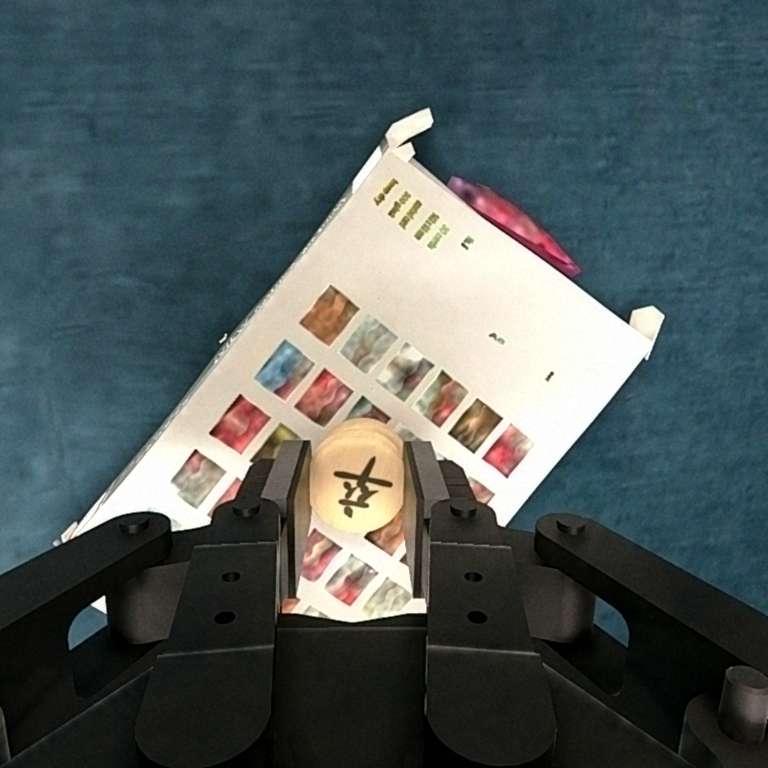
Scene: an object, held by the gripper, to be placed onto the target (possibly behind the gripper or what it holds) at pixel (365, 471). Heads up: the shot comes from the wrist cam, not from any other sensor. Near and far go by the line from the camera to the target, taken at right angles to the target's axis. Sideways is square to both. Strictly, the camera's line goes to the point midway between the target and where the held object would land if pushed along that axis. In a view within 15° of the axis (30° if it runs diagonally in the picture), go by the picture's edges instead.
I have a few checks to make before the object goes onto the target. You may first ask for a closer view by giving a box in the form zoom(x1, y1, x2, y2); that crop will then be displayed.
zoom(270, 340, 480, 550)
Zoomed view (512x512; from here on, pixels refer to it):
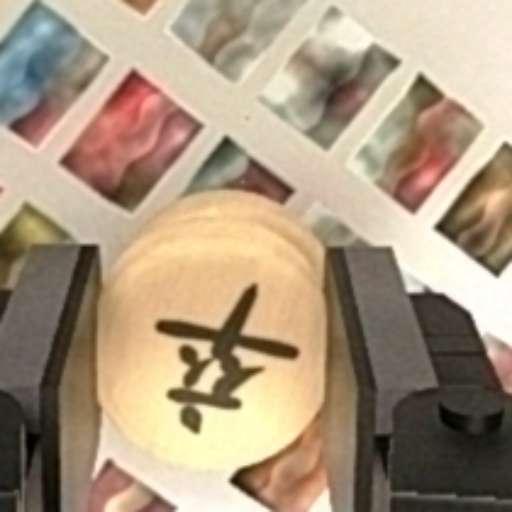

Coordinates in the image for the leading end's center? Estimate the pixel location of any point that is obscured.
[212, 326]

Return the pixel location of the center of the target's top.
[231, 319]

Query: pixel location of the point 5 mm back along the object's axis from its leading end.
[211, 341]

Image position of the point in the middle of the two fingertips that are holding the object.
[211, 360]

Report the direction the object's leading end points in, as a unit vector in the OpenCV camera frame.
[-0.03, -0.18, 0.98]

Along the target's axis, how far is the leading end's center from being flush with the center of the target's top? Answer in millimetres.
1.8 mm

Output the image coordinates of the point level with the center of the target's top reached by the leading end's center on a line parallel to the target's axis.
[210, 321]

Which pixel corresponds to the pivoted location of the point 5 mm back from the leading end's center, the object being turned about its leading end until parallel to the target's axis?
[218, 340]

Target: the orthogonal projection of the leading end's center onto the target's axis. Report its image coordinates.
[234, 324]

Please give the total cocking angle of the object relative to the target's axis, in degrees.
8
